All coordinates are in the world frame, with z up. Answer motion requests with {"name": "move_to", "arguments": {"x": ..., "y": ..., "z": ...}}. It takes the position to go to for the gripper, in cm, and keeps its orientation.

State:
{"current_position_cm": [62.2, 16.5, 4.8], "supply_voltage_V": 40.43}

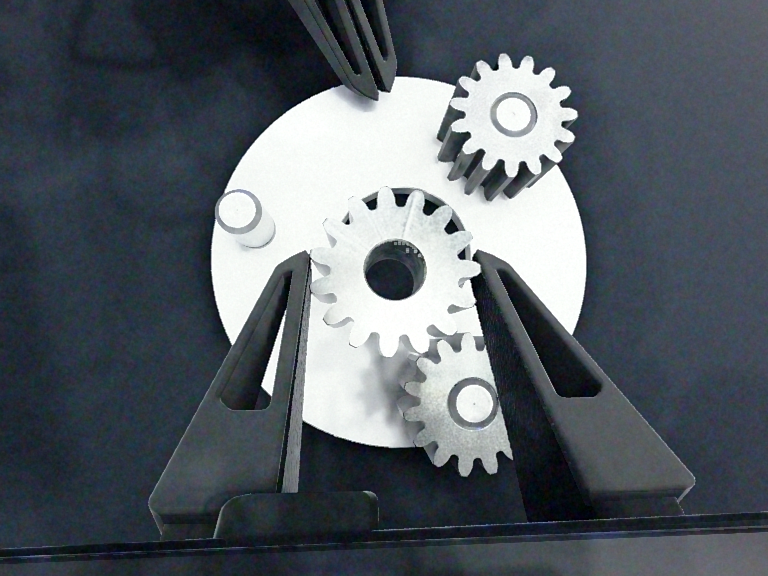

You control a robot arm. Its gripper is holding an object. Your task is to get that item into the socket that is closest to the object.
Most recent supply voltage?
40.43 V

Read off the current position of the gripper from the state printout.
[62.2, 16.5, 4.8]
